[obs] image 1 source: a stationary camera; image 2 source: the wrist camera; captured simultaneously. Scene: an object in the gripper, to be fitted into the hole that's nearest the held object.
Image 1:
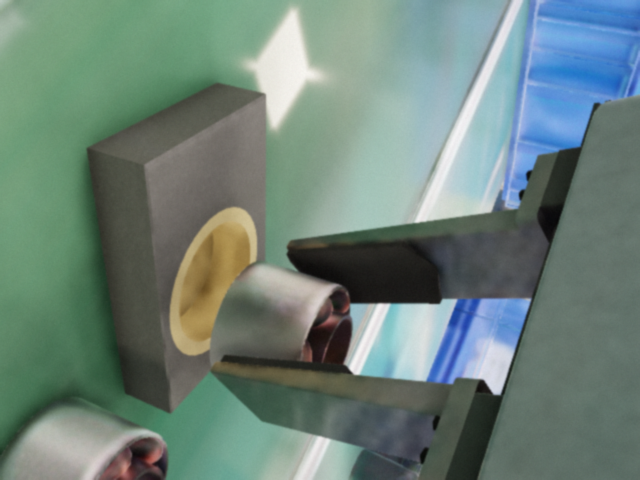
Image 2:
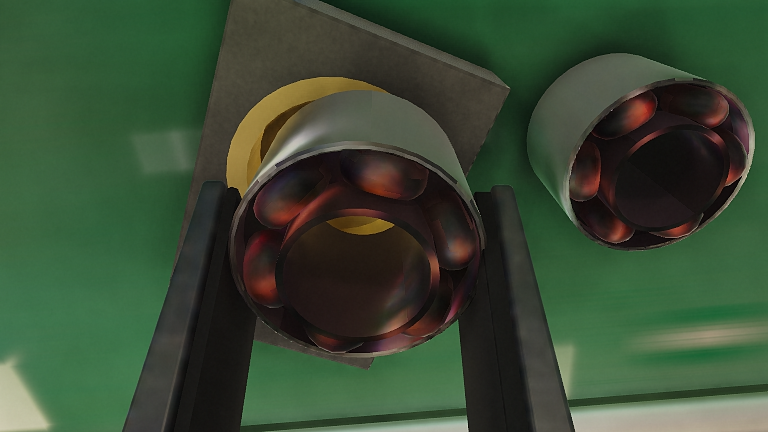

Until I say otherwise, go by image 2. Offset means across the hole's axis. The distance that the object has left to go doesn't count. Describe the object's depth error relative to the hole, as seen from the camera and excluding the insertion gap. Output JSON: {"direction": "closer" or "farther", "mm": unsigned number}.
{"direction": "closer", "mm": 7.3}

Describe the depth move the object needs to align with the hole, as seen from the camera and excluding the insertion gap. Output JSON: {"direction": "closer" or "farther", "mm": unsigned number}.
{"direction": "farther", "mm": 7.3}

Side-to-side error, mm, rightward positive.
6.8 mm

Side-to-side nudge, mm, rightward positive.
-6.8 mm

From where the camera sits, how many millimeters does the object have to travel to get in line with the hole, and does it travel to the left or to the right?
6.8 mm, to the left
